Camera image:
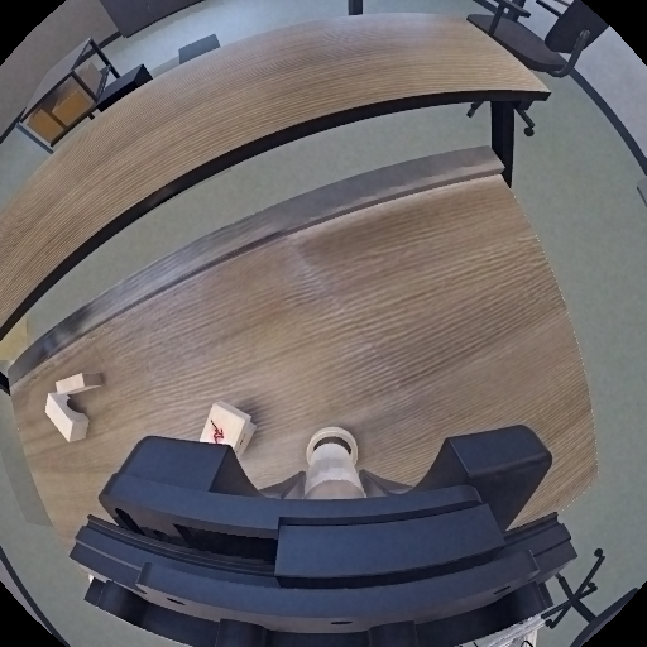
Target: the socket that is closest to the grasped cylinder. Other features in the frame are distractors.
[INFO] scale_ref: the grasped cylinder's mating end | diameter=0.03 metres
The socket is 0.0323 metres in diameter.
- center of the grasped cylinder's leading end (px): (330, 462)
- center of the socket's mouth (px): (331, 455)
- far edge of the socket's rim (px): (330, 473)

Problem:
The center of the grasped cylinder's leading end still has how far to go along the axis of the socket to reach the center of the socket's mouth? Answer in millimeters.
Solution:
Unclear from this far: probably 5 to 30 mm. A closer look would settle it.
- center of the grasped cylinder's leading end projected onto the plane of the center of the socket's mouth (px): (331, 453)
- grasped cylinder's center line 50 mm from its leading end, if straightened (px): (327, 491)

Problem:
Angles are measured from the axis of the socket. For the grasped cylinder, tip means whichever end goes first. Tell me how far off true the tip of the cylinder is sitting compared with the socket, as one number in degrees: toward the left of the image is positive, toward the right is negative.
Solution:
2°

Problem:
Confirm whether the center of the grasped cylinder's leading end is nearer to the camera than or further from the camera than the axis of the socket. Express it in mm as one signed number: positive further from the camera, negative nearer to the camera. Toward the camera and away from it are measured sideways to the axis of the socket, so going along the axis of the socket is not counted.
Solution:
-1.6

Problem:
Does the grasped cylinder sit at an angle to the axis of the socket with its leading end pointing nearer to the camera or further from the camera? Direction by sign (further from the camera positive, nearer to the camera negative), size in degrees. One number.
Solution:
+7
